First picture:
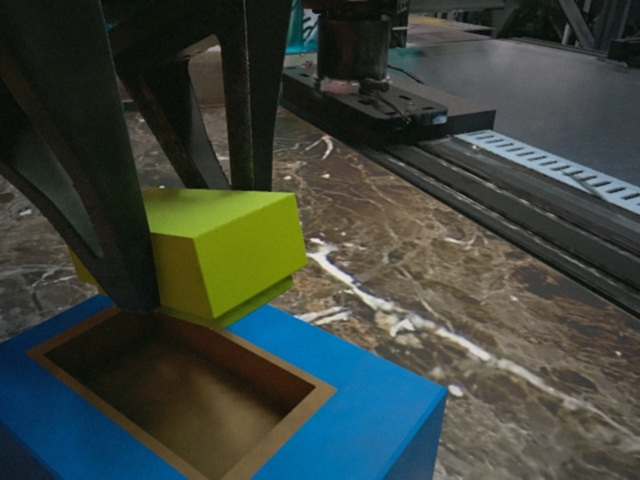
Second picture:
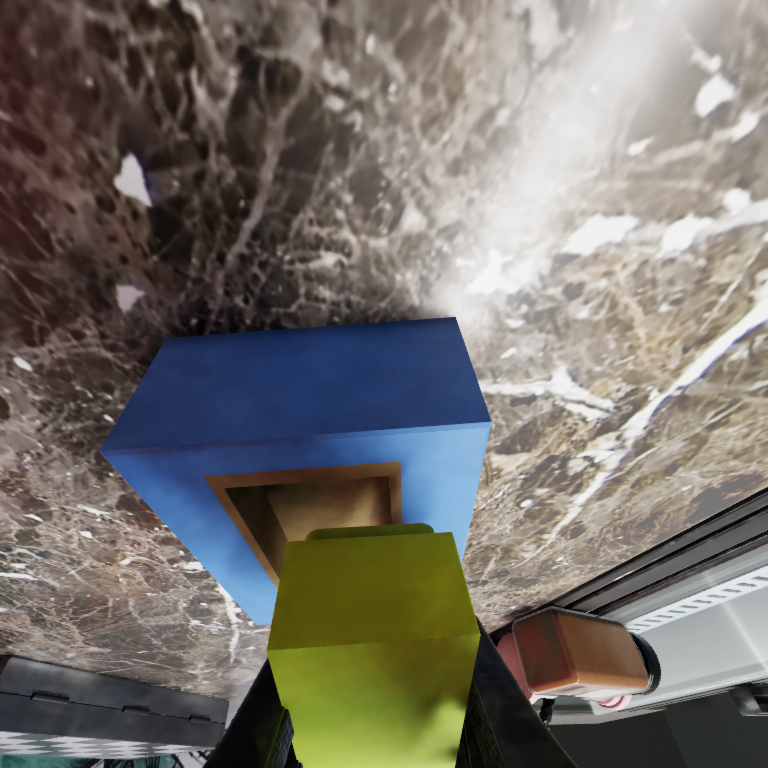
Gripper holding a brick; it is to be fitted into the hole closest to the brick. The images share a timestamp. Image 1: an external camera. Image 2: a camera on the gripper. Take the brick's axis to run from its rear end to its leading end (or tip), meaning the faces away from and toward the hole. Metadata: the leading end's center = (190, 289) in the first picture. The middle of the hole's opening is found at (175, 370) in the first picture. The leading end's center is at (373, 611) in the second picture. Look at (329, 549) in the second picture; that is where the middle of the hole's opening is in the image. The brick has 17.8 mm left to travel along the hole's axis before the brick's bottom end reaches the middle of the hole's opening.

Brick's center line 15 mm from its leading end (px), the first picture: (176, 238)
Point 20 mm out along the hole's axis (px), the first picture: (166, 309)
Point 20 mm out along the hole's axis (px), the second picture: (325, 631)
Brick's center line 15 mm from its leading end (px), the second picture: (376, 683)
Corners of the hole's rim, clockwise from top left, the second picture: (223, 488), (388, 475), (397, 589), (290, 597)
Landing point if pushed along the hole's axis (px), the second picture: (370, 538)
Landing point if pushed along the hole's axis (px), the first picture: (196, 340)
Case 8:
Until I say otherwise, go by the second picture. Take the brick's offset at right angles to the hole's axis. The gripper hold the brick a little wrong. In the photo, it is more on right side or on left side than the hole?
Right side
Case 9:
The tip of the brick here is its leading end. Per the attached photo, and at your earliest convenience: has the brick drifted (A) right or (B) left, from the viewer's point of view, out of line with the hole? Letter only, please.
A
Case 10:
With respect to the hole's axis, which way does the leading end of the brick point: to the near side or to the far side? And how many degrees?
14.6 degrees to the far side
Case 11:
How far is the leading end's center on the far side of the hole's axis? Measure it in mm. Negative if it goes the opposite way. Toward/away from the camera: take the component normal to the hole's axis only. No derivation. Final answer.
-6
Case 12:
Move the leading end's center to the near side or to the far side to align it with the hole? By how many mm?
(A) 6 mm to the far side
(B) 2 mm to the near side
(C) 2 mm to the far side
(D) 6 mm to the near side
A
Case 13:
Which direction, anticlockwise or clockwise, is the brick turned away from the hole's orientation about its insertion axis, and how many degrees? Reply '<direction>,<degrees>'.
clockwise,3.2
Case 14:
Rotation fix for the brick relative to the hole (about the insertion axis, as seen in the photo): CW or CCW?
CCW
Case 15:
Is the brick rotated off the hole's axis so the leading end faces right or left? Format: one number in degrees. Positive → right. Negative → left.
0.3
